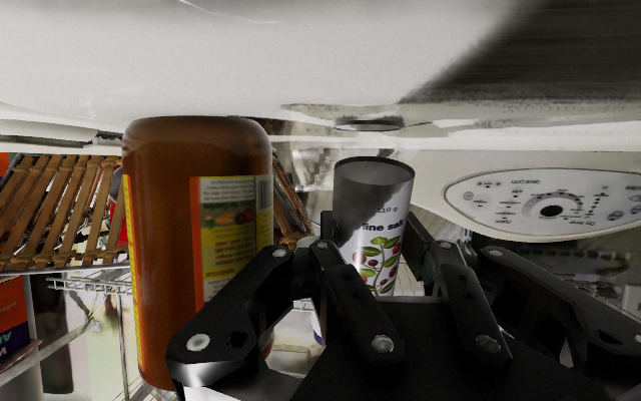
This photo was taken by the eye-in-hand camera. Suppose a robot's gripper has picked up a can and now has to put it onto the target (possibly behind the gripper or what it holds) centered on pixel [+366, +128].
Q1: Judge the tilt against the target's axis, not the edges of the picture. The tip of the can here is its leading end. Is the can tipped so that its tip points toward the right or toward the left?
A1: Its tip points toward the right.
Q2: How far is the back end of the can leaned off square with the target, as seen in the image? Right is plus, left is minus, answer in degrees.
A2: -3°
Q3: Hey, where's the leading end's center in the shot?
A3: (374, 168)
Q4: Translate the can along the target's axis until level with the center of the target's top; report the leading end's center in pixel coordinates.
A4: (376, 125)
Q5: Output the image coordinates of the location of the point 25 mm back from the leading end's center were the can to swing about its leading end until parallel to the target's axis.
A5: (371, 217)
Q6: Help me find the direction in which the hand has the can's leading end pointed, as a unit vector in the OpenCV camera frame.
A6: [0.02, -0.89, -0.45]
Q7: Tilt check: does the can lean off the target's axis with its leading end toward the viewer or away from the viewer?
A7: toward
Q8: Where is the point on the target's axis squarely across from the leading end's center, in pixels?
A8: (365, 167)
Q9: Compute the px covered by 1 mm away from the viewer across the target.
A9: 0.2
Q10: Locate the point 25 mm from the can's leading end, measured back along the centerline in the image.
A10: (369, 211)
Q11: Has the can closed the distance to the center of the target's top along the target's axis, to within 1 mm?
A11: no
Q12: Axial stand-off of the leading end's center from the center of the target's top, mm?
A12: 21.7 mm
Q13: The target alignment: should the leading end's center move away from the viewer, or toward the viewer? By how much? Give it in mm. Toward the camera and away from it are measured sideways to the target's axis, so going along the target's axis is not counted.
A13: Hard to tell from this view: somewhere between 2.0 mm toward and 19.0 mm away. A closer look or another angle would help.
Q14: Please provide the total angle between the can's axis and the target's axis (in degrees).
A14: 19
